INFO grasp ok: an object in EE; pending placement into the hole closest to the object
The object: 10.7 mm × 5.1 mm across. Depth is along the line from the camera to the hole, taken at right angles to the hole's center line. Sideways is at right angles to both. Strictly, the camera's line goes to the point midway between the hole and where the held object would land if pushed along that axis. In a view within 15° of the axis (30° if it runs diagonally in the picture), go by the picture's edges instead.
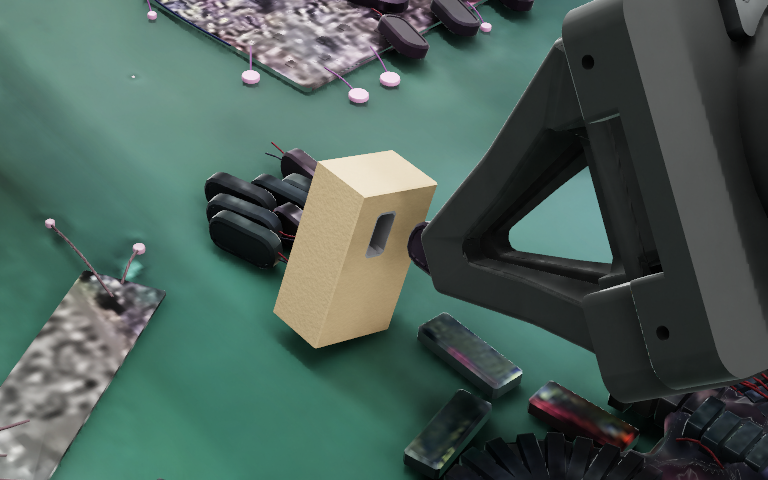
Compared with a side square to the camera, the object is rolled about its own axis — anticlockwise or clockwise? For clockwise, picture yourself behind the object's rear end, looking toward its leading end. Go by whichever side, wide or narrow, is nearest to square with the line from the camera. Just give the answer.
Anticlockwise
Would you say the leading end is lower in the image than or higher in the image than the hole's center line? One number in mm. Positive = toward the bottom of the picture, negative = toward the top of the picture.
-5
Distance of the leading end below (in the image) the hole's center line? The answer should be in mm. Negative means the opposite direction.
-5
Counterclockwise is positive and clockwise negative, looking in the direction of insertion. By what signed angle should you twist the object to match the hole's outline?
+8°
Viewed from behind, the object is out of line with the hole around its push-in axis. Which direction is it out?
Clockwise
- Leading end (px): (414, 233)
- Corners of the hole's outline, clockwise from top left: (378, 215), (395, 212), (382, 253), (365, 256)
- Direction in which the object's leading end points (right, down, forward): [-0.66, -0.51, 0.55]
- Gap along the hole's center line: 9 mm
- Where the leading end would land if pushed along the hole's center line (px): (390, 215)
